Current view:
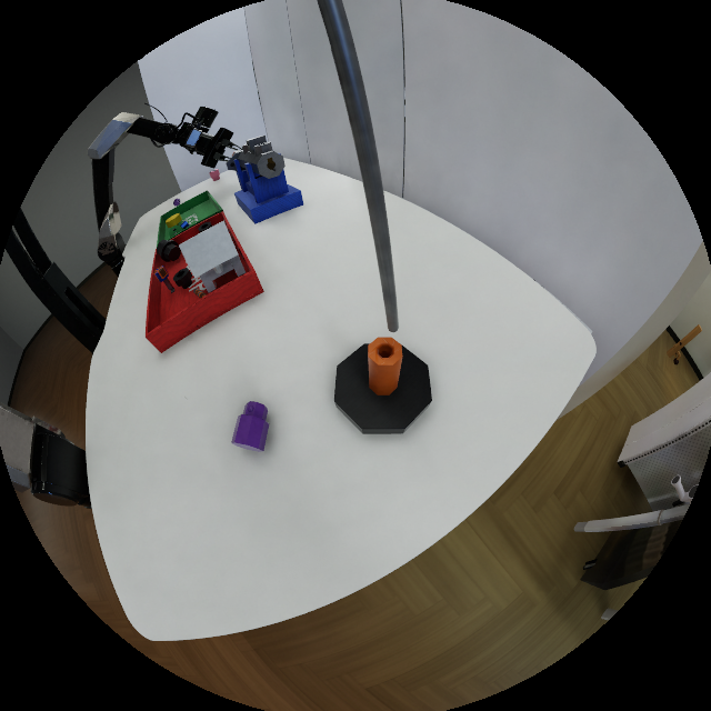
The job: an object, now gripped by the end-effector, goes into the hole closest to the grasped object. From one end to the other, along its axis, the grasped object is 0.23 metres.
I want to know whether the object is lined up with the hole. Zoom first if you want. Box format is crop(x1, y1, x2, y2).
crop(330, 280, 450, 400)
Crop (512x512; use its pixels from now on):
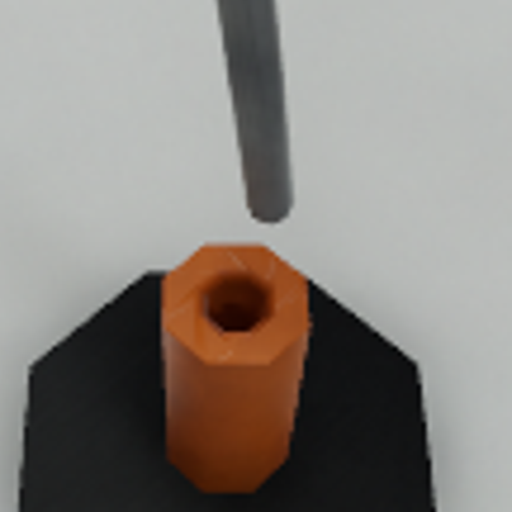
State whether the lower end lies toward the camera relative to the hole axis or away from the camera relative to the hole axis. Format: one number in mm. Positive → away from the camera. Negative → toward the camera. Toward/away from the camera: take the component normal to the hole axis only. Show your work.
Lower end at [271, 211], hole at [235, 301]
Gap along the axis ≈ 11.8 mm
Pushed straight in, it lands at [266, 264]
Its miss has a component of 39.1 px away from the camera
Scale that way ≈ 5.91 px/mm
Offset = 39.1 / 5.91 = 6.6 mm
Final answer: 6.6
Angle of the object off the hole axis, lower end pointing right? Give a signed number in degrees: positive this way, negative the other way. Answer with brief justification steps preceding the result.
Lower end at [271, 211]
20 mm back along its center line: [259, 110]
If it were straight, that would be at [280, 105]
The difference has a component of 20.3 px left
At about 8.53 px/mm, that's 20.3 / 8.53 = 2.4 mm
Its upper end leans asin(2.4 / 20) = 7° that way, so its lower end points right
Final answer: 7
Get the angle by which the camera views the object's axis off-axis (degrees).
36 degrees
